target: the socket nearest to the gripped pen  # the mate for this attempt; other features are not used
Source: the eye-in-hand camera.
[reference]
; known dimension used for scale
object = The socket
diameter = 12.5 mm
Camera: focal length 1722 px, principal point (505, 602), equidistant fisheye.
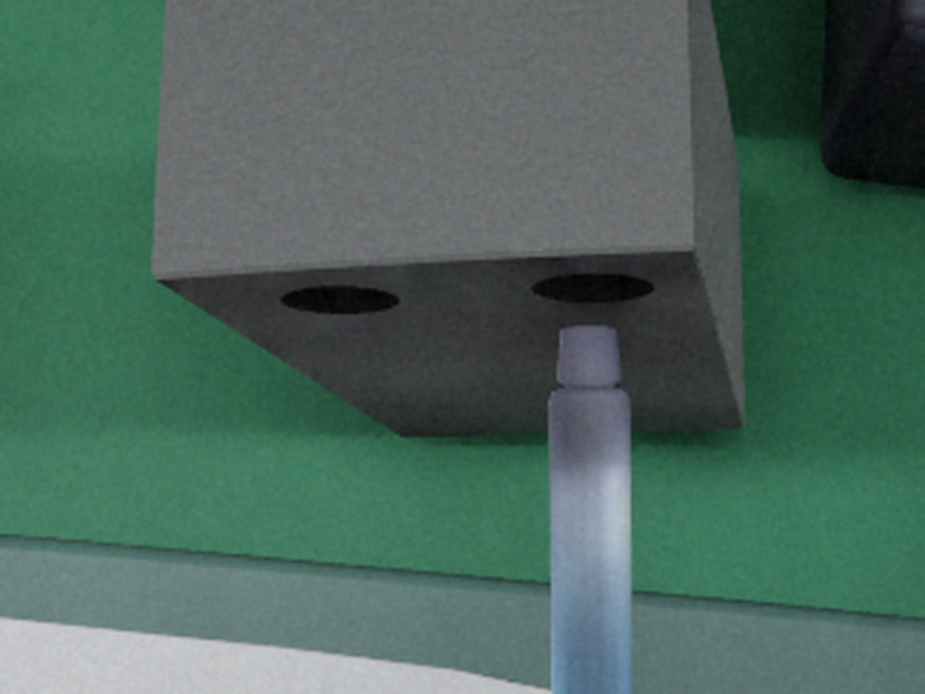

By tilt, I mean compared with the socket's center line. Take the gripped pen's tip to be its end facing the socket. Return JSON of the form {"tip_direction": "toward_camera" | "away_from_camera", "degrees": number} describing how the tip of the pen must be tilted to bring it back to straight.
{"tip_direction": "away_from_camera", "degrees": 3.4}
